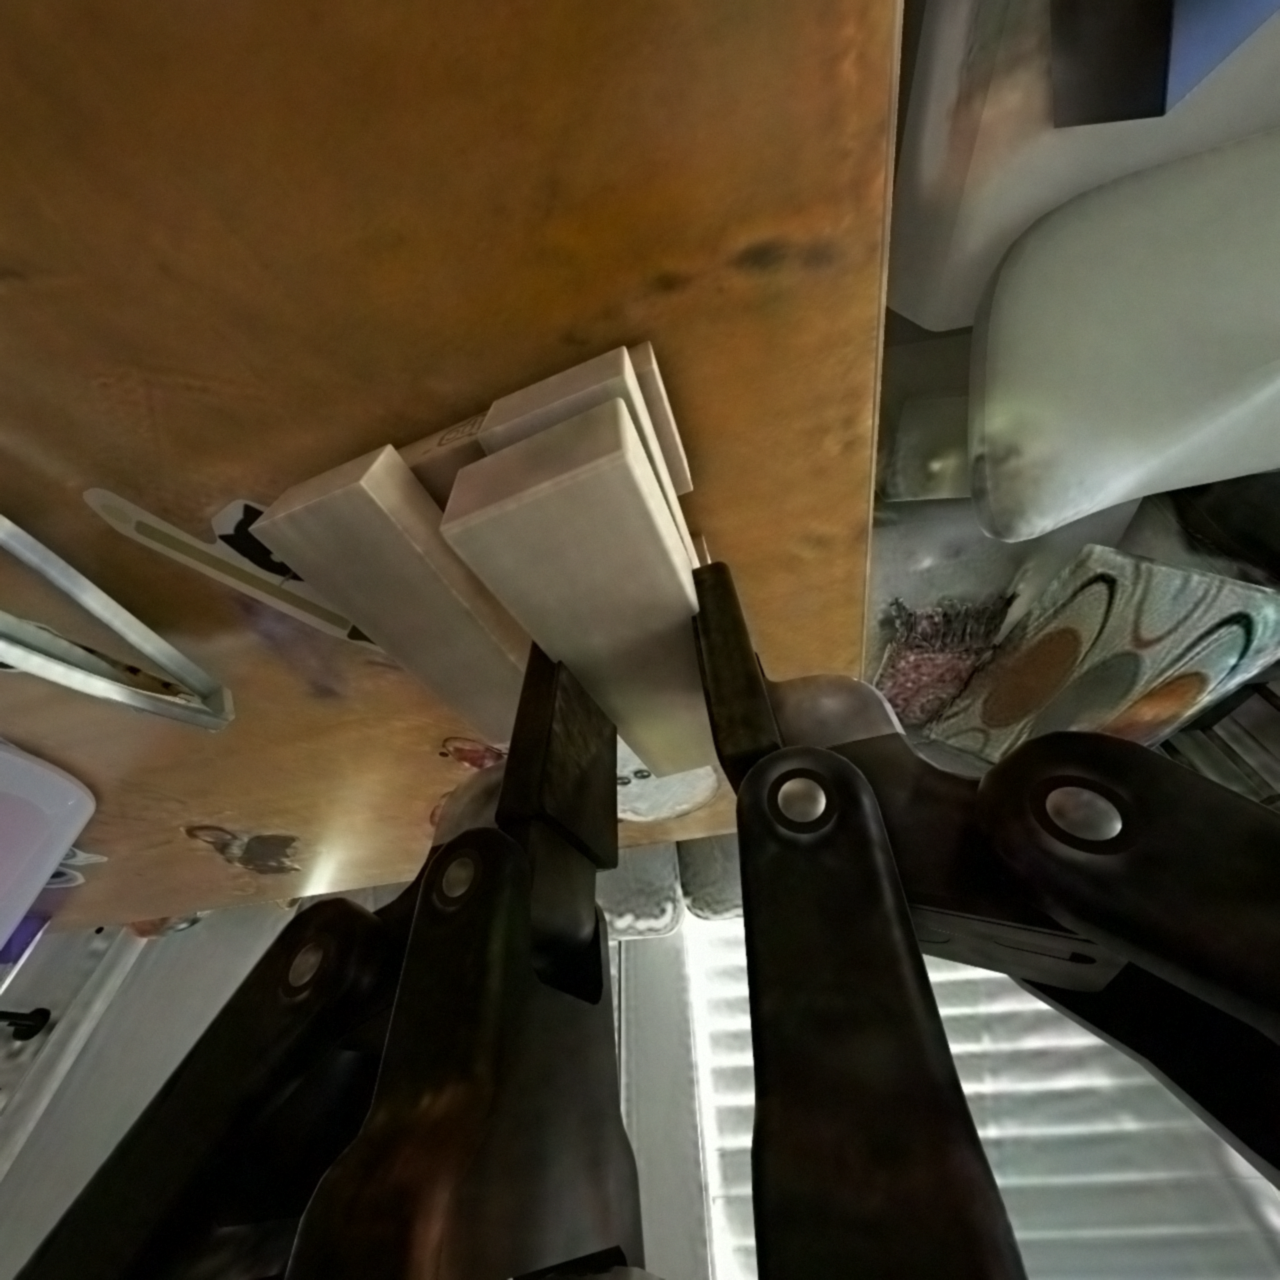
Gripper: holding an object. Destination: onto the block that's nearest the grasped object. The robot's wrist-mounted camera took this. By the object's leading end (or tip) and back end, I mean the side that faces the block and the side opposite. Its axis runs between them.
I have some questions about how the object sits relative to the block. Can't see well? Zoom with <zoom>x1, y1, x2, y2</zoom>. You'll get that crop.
<zoom>180, 140, 860, 820</zoom>
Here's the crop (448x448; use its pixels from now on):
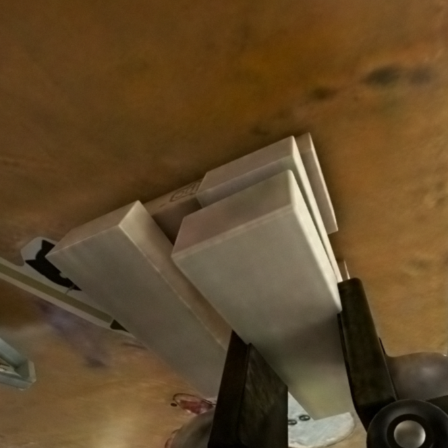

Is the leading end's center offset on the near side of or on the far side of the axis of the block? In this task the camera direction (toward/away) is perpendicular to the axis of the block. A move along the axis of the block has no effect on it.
Near side

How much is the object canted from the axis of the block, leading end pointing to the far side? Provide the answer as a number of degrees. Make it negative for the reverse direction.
-3

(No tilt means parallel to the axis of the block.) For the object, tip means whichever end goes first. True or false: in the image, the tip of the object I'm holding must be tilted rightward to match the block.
True

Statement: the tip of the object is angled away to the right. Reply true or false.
false

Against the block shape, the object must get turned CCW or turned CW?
CW

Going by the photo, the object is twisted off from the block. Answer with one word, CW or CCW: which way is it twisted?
CCW

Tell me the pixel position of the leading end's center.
[303, 312]

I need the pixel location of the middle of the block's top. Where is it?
[300, 297]

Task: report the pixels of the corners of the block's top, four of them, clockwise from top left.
[191, 194], [294, 151], [367, 360], [304, 376]

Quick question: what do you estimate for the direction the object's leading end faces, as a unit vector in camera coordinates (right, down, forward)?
[-0.08, -0.75, 0.66]

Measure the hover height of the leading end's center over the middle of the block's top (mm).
7.2 mm

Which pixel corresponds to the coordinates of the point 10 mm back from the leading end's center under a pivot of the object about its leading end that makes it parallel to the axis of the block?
[304, 338]

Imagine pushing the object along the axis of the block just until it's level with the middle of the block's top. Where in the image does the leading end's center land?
[302, 296]

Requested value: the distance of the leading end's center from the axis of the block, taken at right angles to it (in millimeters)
0.8 mm
